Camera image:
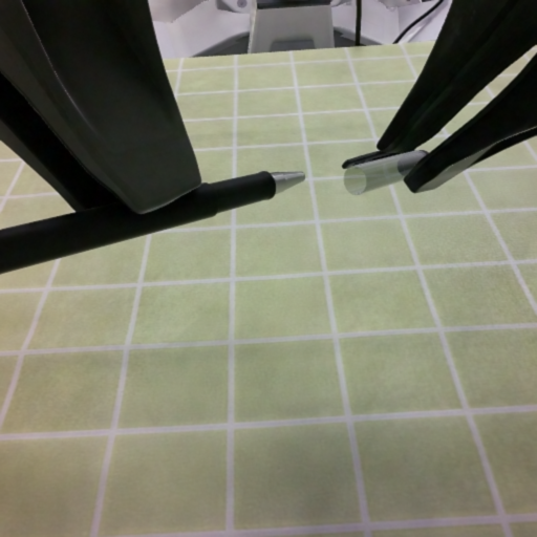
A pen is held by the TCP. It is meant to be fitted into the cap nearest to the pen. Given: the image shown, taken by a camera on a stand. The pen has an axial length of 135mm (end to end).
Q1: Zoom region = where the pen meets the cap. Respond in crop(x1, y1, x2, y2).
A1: crop(210, 60, 400, 250)
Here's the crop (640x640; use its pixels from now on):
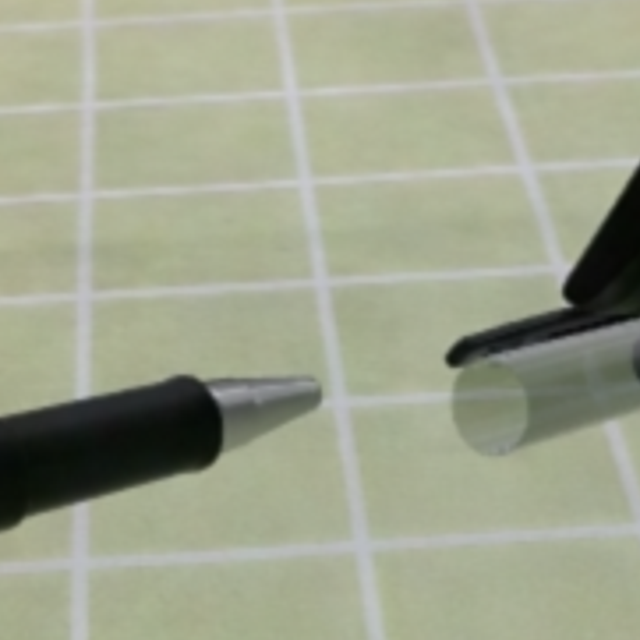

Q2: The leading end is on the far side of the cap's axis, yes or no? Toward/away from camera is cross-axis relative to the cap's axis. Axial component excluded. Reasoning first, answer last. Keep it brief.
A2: Leading end at [311, 393], cap at [489, 407]
Gap along the axis ≈ 18.8 mm
Pushed straight in, it lands at [438, 361]
Its miss has a component of 39.1 px away from the camera
Scale that way ≈ 7.96 px/mm
Offset = 39.1 / 7.96 = 4.9 mm
=> yes

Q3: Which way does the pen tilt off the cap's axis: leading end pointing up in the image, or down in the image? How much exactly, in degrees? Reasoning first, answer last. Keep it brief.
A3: Leading end at [311, 393]
30 mm back along its center line: [61, 455]
If it were straight, that would be at [62, 453]
The difference has a component of 0.7 px down in the image
At about 12.37 px/mm, that's 0.7 / 12.37 = 0.1 mm
Its back end leans asin(0.1 / 30) = 0° that way
=> 0°

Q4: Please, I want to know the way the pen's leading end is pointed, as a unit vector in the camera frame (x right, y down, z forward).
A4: [0.73, -0.29, 0.62]

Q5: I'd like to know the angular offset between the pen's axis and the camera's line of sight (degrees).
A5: 45
